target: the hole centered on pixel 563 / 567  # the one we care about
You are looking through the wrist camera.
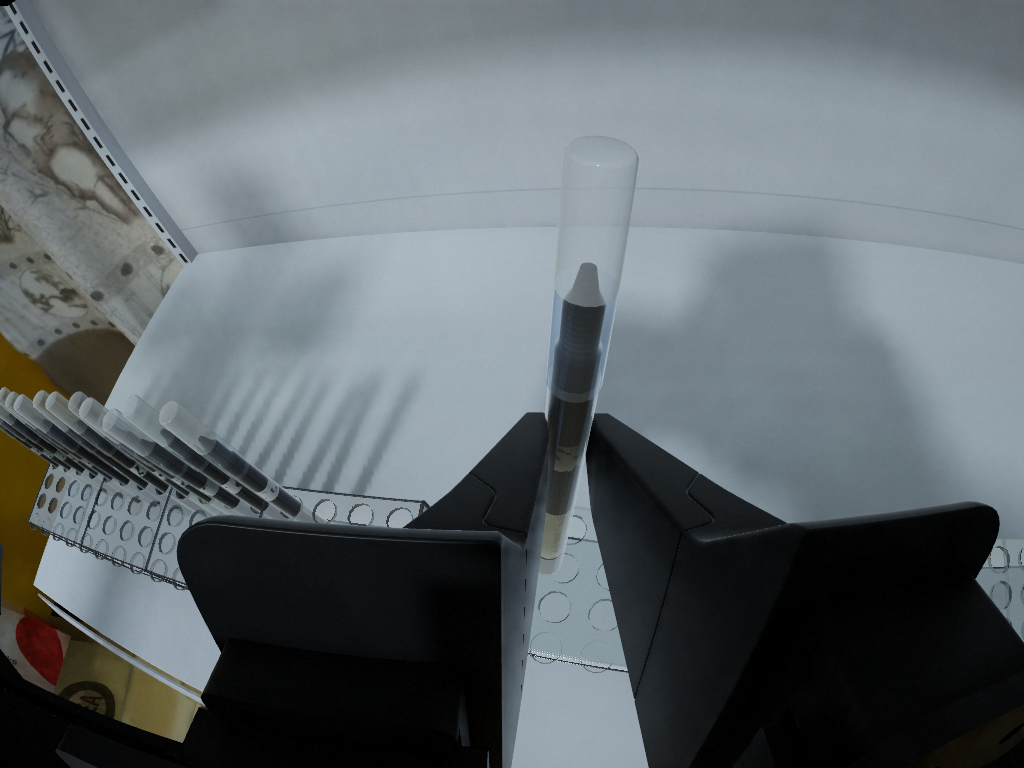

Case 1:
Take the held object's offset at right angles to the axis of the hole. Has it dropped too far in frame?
Yes

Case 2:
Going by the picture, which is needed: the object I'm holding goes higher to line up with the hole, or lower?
higher

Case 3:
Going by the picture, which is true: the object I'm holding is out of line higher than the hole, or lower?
lower

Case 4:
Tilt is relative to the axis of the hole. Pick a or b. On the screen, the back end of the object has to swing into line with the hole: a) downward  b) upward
a

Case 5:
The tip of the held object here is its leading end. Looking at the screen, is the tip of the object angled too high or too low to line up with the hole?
Too low

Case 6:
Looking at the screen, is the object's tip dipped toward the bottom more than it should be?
Yes

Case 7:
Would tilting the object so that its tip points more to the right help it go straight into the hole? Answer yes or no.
yes

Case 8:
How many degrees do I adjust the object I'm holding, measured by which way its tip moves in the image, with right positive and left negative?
12°

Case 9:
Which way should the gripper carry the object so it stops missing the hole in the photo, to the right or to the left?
It should carry it to the right.

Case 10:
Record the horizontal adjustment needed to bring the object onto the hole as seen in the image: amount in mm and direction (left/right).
1.6 mm right
